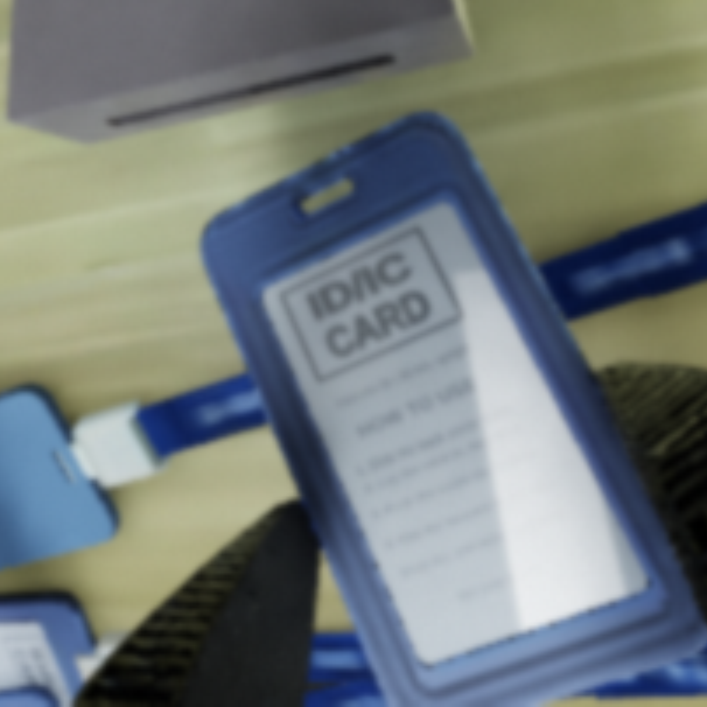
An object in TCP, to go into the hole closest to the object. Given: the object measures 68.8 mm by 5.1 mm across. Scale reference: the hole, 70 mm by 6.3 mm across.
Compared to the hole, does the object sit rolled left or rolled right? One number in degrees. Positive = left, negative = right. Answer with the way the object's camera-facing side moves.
+1

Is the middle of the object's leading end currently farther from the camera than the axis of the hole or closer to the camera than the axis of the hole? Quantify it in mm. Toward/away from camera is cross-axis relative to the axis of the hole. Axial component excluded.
Hard to tell from this view: somewhere between 7.0 mm farther and 18.0 mm farther. I'd look again from closer, or from another side.

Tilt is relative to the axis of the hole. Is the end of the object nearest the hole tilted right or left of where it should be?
left

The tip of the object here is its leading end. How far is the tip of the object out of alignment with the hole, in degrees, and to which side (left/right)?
19 degrees, left

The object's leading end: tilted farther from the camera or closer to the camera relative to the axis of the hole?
closer

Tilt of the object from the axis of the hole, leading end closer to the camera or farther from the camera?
closer

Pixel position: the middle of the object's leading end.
x=311, y=165

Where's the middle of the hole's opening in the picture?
x=243, y=92

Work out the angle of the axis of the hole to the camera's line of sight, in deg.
72°

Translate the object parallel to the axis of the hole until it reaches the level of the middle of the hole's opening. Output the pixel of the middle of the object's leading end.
x=303, y=102
